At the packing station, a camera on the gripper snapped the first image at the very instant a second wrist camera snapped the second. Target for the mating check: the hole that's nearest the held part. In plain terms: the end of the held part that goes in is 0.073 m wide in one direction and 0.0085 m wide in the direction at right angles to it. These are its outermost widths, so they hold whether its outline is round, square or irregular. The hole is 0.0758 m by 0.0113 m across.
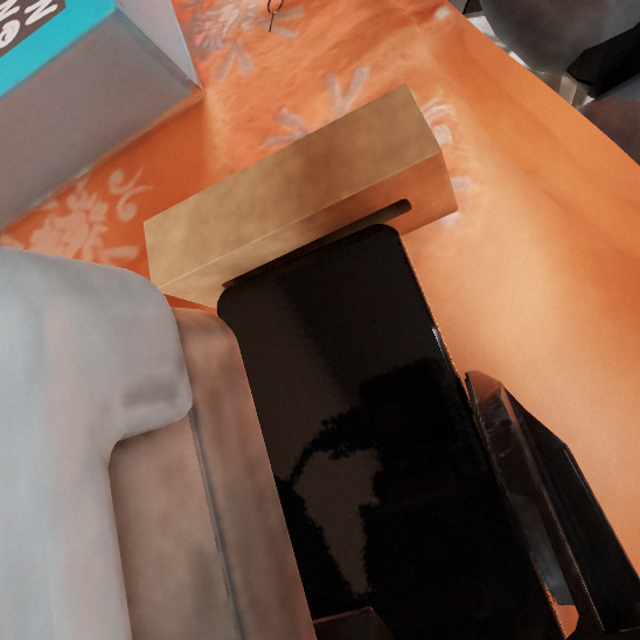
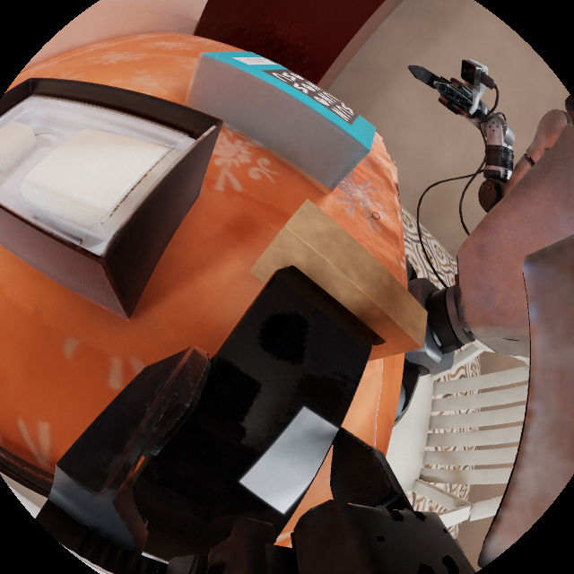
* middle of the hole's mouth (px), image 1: [314, 248]
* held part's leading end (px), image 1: [301, 257]
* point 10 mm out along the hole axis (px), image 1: [322, 272]
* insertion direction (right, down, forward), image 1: [-0.30, -0.84, 0.45]
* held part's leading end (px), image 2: [330, 305]
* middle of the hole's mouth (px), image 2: [338, 310]
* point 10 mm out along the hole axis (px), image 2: [333, 323]
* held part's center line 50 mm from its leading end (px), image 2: [288, 385]
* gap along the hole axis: 1 mm
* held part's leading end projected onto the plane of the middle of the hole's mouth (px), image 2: [331, 304]
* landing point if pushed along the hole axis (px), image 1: [300, 254]

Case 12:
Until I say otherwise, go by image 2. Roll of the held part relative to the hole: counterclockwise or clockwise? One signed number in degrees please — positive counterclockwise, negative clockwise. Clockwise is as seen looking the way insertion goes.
-1

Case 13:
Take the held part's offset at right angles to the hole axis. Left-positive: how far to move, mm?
-5 mm

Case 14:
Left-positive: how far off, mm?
5 mm

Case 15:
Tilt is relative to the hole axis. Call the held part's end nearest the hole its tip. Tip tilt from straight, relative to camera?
2° toward the camera.

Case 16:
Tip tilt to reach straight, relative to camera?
2° away from the camera.
